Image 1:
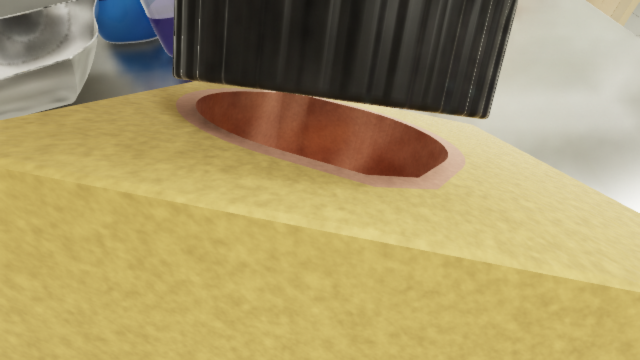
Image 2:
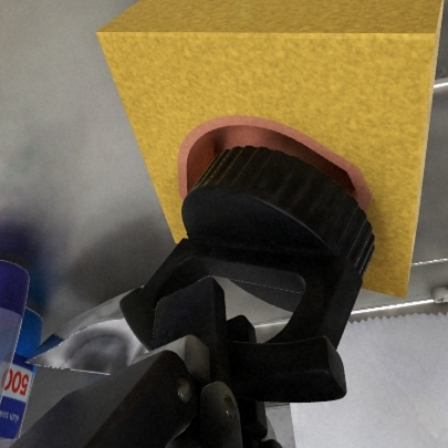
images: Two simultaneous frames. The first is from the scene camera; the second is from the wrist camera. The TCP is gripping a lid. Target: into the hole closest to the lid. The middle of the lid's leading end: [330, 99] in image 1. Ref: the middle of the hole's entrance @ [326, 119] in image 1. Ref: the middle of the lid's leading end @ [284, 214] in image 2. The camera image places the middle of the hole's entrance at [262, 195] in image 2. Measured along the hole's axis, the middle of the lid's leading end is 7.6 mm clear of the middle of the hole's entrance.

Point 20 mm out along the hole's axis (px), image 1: [341, 45]
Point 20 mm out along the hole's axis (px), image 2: [244, 231]
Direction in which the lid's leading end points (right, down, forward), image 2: [0.51, -0.65, 0.57]
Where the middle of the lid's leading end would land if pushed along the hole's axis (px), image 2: [291, 200]
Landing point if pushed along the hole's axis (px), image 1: [324, 129]
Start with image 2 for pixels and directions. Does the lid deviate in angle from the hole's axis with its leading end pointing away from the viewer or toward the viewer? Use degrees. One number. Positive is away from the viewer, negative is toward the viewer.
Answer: -7
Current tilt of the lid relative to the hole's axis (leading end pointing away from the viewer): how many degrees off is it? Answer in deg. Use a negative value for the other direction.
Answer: -7
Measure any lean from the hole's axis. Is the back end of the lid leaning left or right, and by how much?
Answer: Left, 6°
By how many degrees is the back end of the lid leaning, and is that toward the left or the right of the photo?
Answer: 6°, toward the left.
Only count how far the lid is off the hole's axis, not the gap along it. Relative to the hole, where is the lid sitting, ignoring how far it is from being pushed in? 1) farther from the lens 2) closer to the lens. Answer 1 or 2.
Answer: 2
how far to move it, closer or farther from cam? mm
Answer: farther, 4.7 mm
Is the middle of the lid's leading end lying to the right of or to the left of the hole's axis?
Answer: Right
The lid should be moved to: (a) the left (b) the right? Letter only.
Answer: a
